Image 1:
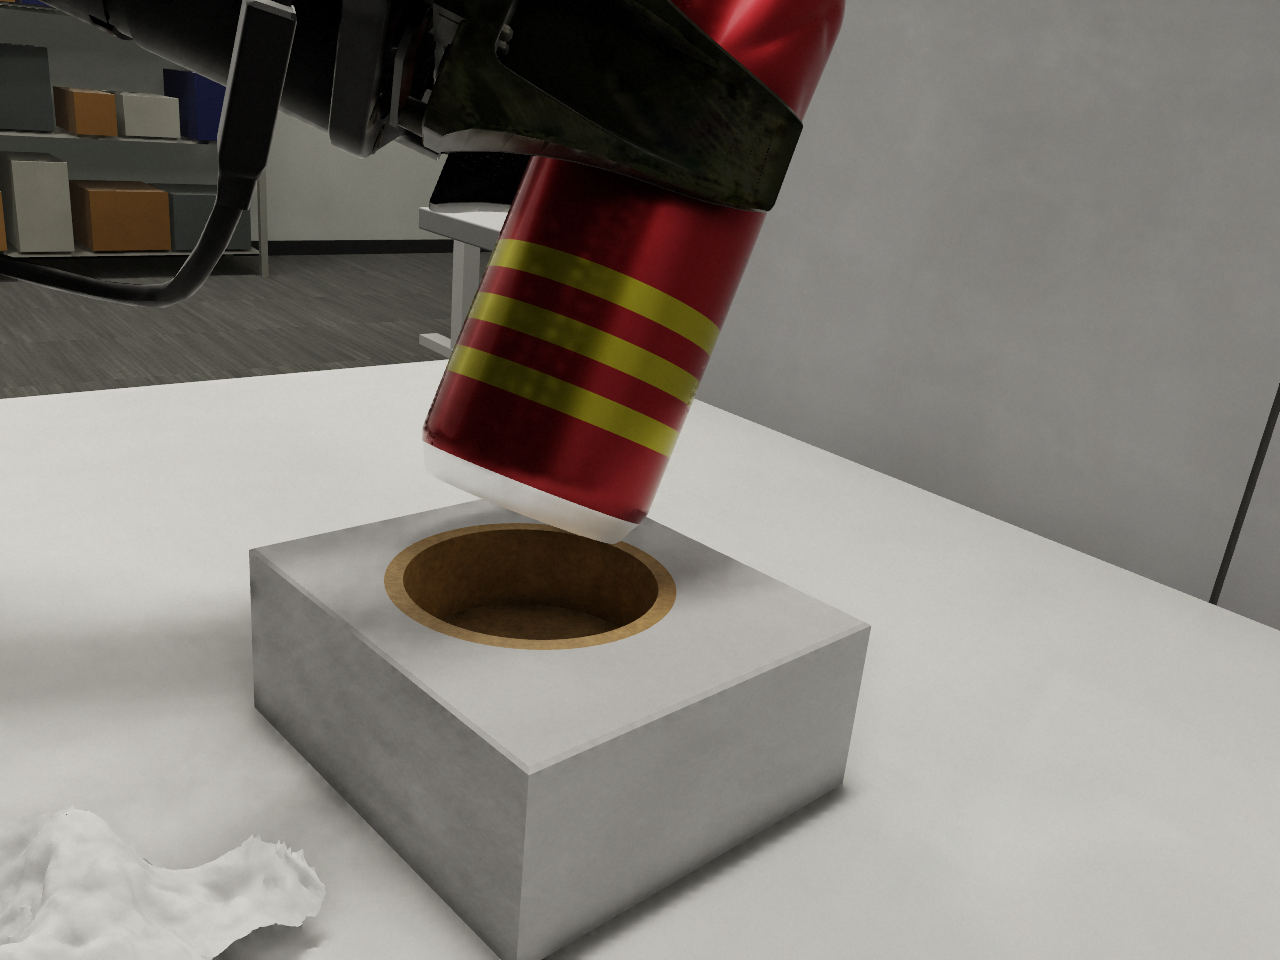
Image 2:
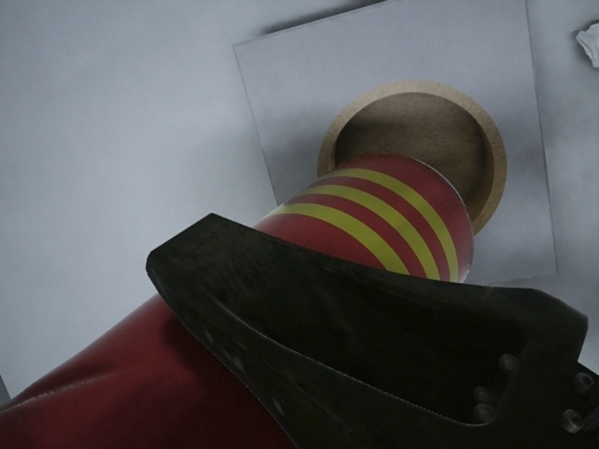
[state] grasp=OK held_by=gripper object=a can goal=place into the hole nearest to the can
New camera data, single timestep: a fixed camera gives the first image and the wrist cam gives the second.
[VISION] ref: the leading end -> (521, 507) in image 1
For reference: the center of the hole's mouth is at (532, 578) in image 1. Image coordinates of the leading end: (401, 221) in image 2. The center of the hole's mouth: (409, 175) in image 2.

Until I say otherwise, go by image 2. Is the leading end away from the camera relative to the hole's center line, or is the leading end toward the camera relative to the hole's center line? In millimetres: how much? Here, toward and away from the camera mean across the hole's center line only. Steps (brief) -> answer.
Image 2: leading end at (401, 221), hole at (409, 175)
Image 1: leading end at (521, 507), hole at (532, 578)
Let g be the gap along the axis, d the offset away from image 2's camera, and s the offset to the right in image 2
s ≈ -3.2 mm
In image 2 it looks 15.8 mm out along the axis: 0.27 g + 0.96 d + 0.03 s = 15.8
In image 1 it looks 16.6 mm out along the axis: 0.9 g + 0.37 d - 0.21 s = 16.6
Solving: g = 12.3 mm, d = 13.1 mm
So: away, 13.1 mm
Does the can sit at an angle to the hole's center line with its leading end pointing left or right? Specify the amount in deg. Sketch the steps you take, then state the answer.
Leading end at (401, 221)
50 mm back along its center line: (326, 296)
If it were straight, that would be at (401, 287)
The difference has a component of 76.9 px left
At about 3.68 px/mm, that's 76.9 / 3.68 = 20.9 mm
Its tail end leans asin(20.9 / 50) = 25° that way, so its leading end points right
So: right, 25 deg
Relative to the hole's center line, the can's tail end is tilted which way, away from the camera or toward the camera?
away
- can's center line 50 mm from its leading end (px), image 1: (599, 313)
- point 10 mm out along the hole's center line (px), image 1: (534, 538)
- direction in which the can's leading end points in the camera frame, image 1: [-0.37, 0.93, -0.01]
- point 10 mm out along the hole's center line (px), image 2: (409, 182)
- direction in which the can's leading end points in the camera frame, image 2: [0.55, -0.43, 0.71]
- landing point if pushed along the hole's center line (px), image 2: (401, 209)
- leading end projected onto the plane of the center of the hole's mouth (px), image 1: (518, 555)
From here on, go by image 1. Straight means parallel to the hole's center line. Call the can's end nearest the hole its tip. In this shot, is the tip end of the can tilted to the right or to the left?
It's tilted to the left.
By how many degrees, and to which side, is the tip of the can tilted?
18° to the left
